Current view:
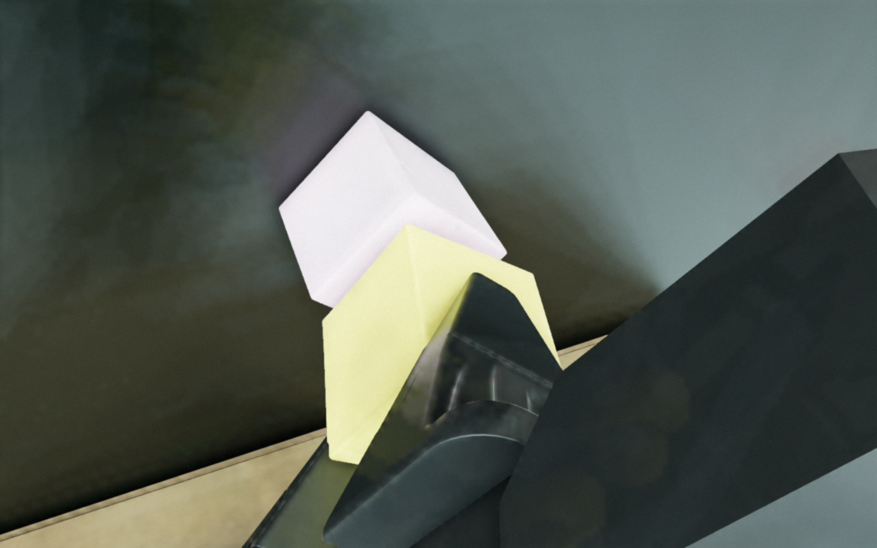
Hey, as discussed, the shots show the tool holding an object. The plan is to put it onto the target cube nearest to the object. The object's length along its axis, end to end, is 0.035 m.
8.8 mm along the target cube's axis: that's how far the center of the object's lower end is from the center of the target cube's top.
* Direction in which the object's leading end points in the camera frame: [-0.14, -0.74, 0.66]
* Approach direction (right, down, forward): [-0.36, -0.66, 0.66]
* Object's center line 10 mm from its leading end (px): (432, 331)
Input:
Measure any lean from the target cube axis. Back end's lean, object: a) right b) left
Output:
b
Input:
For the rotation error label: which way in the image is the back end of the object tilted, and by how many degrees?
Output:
Left, 13°
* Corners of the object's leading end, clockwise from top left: (406, 219), (534, 272), (442, 357), (320, 319)
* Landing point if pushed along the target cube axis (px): (413, 270)
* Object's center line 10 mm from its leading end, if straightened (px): (443, 327)
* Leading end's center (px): (426, 295)
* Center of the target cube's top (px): (413, 276)
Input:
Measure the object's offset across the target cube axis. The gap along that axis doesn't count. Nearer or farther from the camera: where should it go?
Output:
farther
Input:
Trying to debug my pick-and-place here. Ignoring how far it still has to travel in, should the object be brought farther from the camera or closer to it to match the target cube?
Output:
Farther
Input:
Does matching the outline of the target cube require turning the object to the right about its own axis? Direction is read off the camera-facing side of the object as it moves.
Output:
Yes
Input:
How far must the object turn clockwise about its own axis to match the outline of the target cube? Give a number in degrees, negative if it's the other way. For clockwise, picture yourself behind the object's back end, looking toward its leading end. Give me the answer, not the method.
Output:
13
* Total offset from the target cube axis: 0.20 cm
